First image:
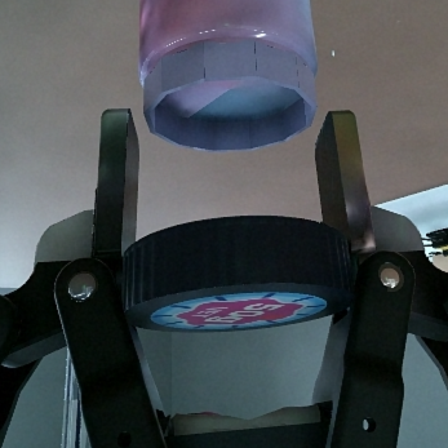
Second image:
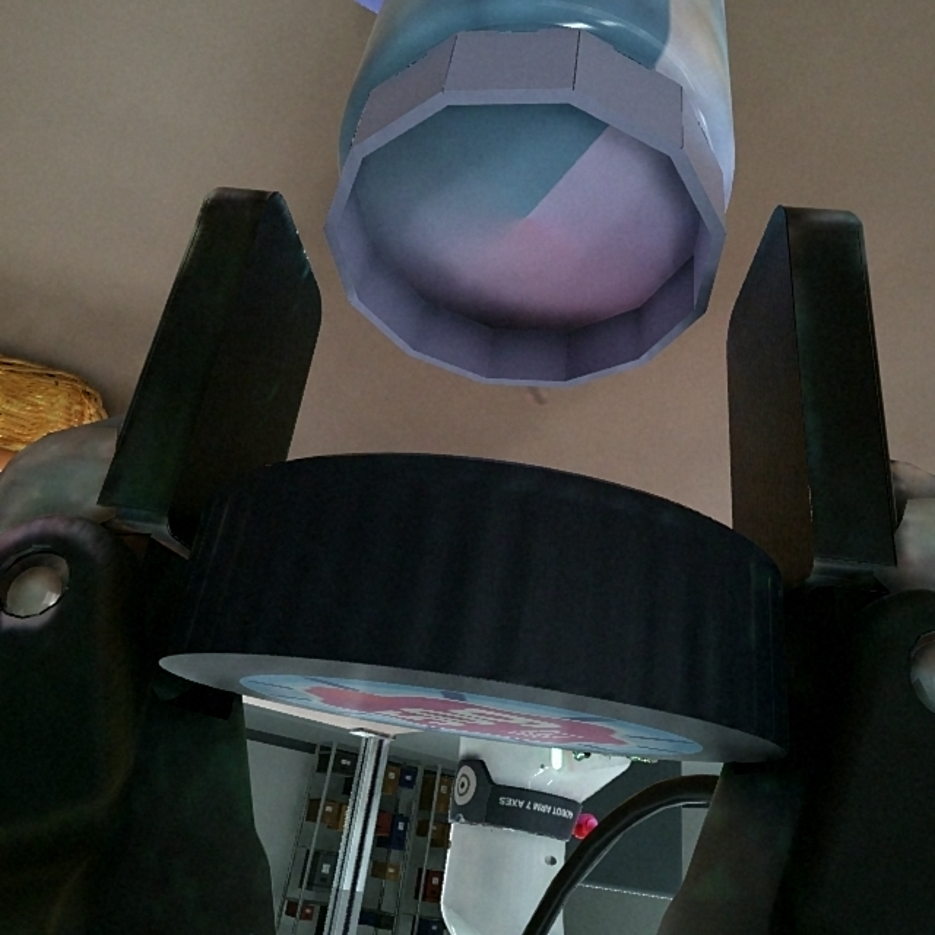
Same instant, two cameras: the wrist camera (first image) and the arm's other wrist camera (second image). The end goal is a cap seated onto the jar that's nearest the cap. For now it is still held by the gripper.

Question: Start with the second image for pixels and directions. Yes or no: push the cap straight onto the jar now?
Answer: No. Tilt the cap's tail end 6 deg towards the camera, pivoting on its leading end. Move the cap 0.7 mm left and 2.8 mm towards the camera. Then guide it straight on.
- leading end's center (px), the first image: (236, 254)
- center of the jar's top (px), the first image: (231, 120)
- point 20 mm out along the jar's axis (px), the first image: (234, 191)
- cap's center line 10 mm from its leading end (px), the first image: (239, 296)
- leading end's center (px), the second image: (485, 570)
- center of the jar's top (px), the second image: (519, 270)
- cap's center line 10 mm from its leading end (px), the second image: (470, 677)
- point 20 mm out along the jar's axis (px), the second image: (499, 411)
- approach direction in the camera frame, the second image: [0.14, -0.86, 0.49]
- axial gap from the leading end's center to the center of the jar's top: 36.3 mm
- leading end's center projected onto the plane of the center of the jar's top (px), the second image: (523, 288)
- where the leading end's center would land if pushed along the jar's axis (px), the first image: (229, 115)
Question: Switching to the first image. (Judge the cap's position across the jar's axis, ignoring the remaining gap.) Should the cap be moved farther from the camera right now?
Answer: Yes
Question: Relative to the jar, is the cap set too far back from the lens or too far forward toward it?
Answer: Too far forward toward the lens, 2.9 mm.
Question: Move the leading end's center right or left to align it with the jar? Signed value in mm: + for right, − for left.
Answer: 0.3
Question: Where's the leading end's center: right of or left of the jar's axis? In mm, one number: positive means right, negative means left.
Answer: -0.3
